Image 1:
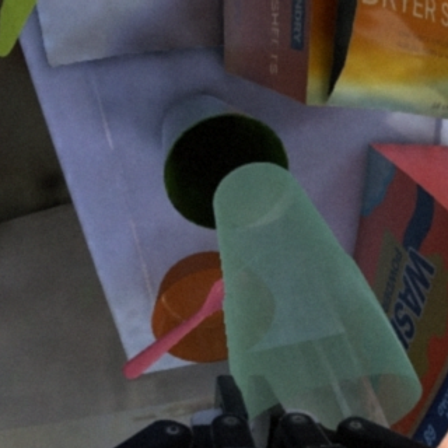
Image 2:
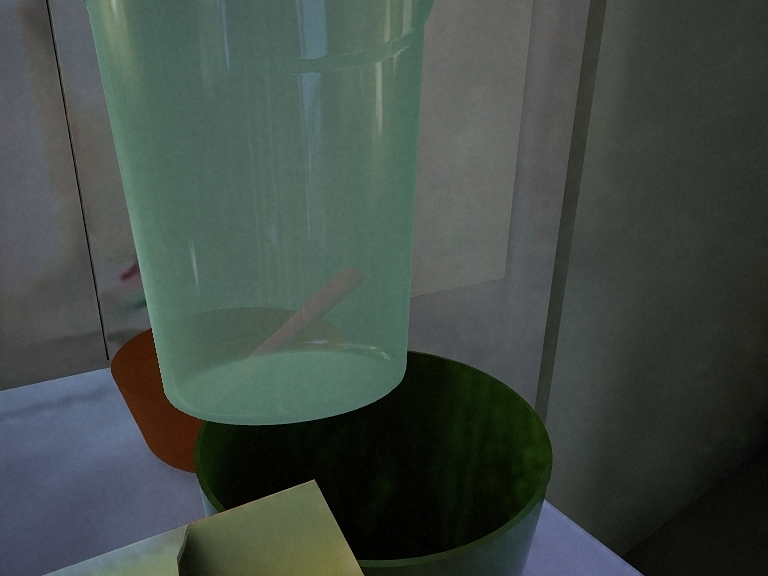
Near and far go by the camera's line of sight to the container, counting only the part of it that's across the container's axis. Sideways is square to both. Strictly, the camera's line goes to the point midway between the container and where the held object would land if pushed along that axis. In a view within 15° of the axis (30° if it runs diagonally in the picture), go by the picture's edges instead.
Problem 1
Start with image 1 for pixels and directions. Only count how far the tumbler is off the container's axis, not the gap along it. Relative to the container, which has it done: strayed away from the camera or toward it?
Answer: away
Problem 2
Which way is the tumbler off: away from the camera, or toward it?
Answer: away
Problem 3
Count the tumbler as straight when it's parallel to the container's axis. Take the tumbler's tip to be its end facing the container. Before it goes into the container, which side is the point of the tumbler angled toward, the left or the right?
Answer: It's angled toward the right.
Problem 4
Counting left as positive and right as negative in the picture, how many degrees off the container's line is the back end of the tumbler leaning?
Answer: 6°
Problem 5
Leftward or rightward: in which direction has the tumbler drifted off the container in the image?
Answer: Rightward
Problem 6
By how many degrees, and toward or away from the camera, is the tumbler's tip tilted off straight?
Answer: 8 degrees, toward the camera.
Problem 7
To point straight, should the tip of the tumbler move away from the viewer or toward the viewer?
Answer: away
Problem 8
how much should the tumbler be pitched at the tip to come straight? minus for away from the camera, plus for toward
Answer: -8°
